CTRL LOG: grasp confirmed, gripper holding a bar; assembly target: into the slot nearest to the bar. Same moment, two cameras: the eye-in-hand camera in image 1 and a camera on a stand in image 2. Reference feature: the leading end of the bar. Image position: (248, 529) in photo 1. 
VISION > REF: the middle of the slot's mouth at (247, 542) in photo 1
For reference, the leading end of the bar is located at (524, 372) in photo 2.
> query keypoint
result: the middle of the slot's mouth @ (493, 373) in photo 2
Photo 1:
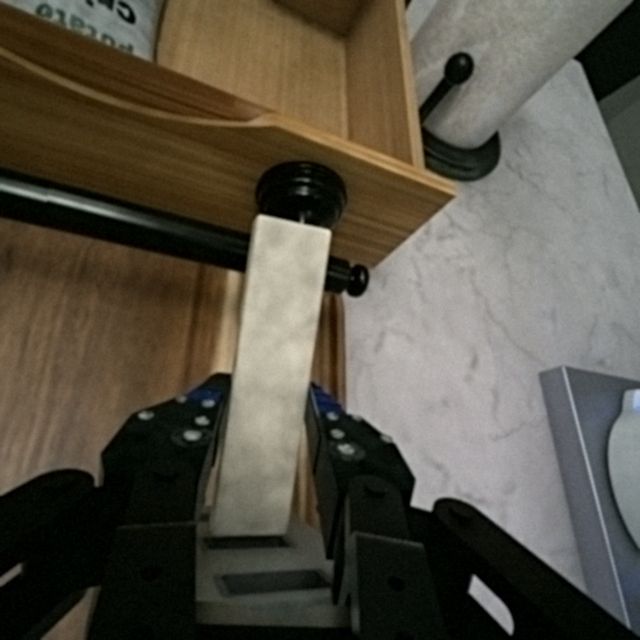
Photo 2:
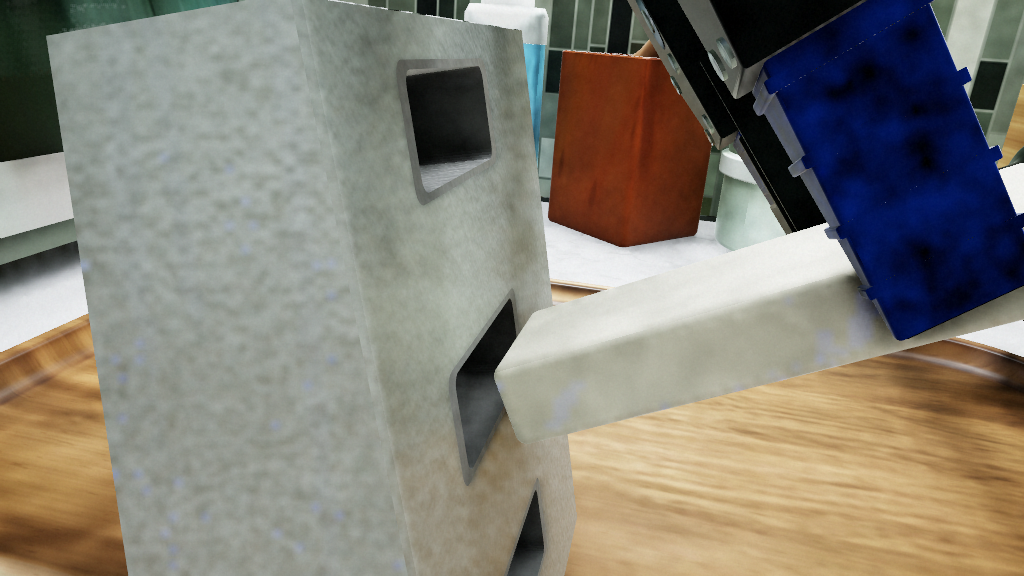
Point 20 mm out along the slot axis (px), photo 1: (253, 488)
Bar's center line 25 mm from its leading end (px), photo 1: (257, 467)
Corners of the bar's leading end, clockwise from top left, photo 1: (209, 522), (281, 520), (287, 536), (210, 538)
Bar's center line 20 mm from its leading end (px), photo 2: (651, 336)
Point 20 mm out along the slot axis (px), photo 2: (623, 371)
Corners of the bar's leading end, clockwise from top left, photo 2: (529, 311), (551, 372), (517, 450), (488, 372)
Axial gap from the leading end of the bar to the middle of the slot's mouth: 0.49 cm
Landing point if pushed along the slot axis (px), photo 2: (493, 372)
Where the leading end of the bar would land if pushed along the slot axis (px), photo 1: (246, 542)
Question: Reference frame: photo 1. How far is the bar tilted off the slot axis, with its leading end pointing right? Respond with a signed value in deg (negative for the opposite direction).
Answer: -1
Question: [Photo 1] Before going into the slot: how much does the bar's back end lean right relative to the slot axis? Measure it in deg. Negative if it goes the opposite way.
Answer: +1
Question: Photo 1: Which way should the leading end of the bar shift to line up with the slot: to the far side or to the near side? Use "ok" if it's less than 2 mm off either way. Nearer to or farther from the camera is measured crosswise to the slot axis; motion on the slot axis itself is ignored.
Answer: ok
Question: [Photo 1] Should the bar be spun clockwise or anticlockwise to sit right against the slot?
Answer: anticlockwise
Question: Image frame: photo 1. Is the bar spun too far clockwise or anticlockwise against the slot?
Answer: clockwise
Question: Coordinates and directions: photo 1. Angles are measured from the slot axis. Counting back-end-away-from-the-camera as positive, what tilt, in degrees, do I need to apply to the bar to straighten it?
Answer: 14 degrees
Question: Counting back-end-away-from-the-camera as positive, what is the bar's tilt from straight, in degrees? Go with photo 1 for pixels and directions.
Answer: -14 degrees
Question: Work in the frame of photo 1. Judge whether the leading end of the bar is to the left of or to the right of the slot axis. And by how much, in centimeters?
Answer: 0.03 cm left
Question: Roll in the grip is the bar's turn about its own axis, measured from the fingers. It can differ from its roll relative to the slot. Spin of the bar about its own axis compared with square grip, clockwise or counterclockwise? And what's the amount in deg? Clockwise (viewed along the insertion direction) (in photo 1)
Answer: 10° counterclockwise
